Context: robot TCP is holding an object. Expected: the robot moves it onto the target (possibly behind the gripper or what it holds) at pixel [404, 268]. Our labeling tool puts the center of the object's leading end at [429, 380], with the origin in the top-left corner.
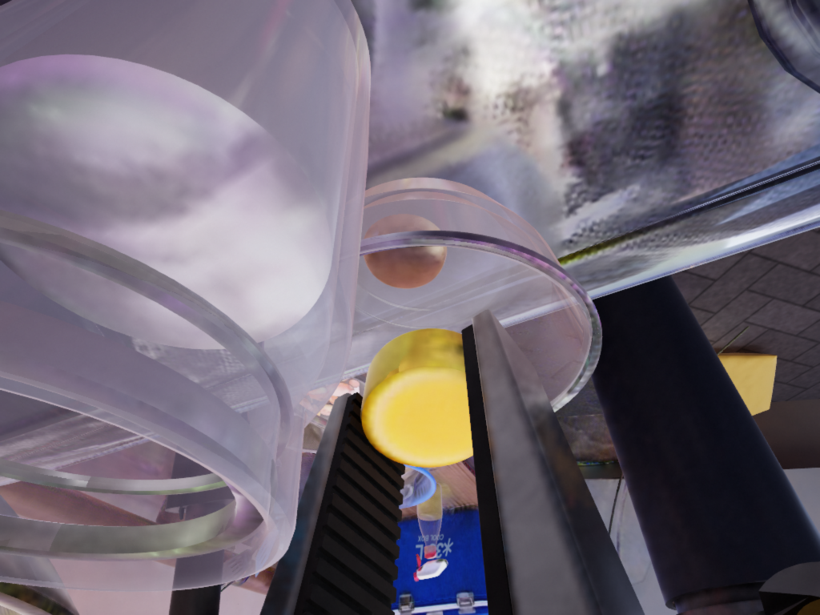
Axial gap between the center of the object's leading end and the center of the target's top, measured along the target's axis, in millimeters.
32.1 mm

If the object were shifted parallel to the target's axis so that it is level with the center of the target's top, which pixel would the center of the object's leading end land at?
[426, 289]

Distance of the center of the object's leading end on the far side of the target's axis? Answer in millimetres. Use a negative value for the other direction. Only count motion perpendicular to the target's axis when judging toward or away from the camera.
8.5

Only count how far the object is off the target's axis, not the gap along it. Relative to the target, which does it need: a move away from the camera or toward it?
toward

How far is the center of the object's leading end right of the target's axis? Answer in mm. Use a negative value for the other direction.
6.3

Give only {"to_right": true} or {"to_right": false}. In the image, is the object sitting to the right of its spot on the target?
{"to_right": true}

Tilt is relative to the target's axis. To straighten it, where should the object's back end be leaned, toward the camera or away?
It should be leaned away from the camera.

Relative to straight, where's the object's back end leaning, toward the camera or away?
It's leaning toward the camera.
